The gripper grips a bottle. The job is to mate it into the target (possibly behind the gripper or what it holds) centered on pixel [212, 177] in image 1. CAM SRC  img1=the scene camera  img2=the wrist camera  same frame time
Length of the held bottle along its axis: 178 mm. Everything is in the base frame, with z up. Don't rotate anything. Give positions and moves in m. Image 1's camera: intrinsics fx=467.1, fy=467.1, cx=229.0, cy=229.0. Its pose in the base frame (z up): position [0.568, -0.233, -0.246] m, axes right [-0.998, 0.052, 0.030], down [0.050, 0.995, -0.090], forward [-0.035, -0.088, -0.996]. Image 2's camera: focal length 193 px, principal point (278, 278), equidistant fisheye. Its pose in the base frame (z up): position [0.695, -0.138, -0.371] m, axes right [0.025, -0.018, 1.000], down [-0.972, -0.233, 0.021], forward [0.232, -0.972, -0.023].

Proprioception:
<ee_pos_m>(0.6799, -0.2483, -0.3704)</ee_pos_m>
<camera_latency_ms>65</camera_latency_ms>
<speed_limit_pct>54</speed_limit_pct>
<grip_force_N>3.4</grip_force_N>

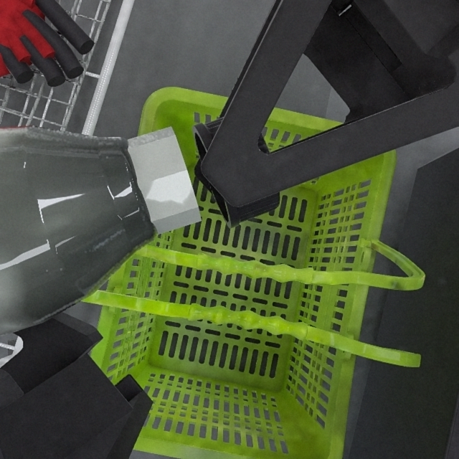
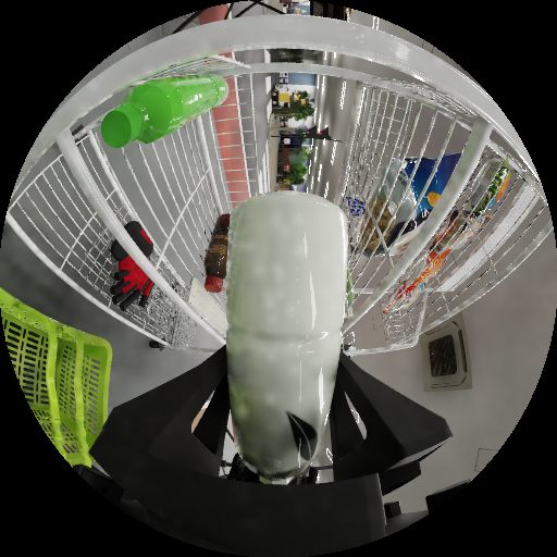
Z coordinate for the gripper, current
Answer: -0.3704
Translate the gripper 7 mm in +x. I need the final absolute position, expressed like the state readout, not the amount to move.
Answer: (0.6869, -0.2483, -0.3704)
